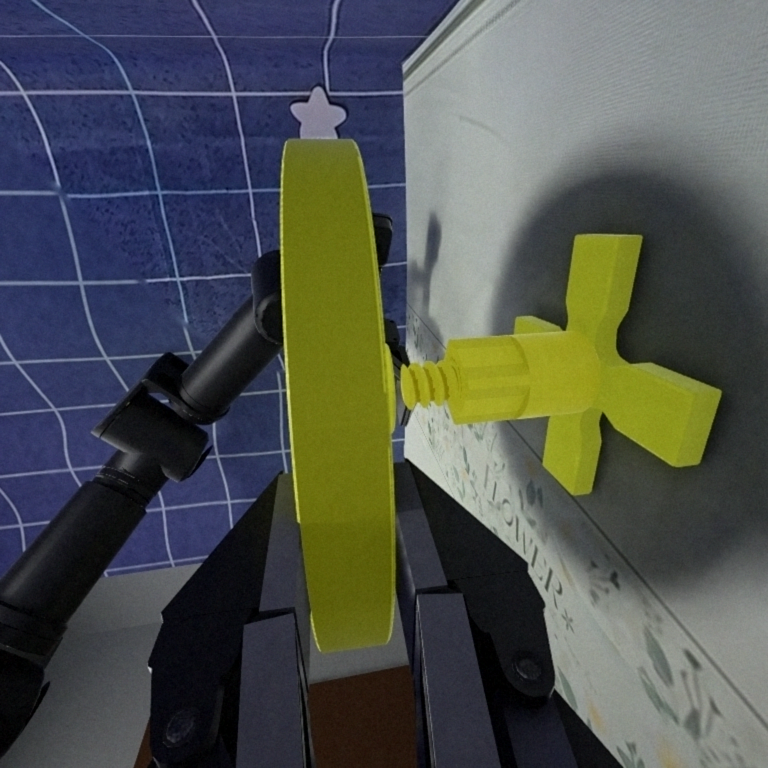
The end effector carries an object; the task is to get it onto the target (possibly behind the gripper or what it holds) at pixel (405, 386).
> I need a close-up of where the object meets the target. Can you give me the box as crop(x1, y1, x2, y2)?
crop(280, 350, 430, 500)
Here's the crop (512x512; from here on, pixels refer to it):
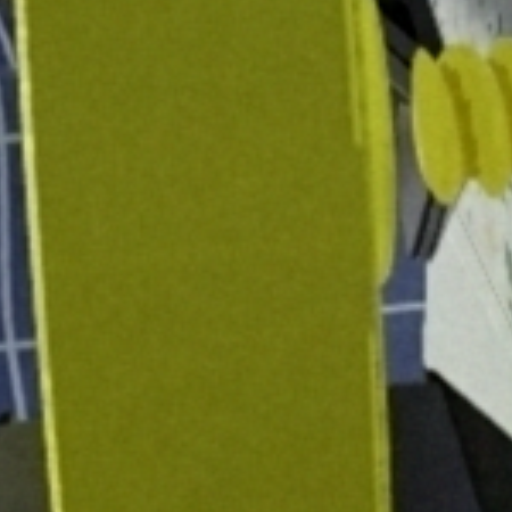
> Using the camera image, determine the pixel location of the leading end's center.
(370, 131)
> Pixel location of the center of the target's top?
(427, 124)
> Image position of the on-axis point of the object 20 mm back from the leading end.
(220, 141)
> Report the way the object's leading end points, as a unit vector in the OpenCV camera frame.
[0.99, -0.07, 0.12]
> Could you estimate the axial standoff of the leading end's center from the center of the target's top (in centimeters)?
0.8
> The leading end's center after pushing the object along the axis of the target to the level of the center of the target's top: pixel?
(431, 125)
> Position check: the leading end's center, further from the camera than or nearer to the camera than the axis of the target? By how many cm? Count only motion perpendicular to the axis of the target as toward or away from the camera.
Can't tell exactly from this view: probably between 0.6 cm nearer and 0.4 cm further. I'd look again from closer, or from another side.
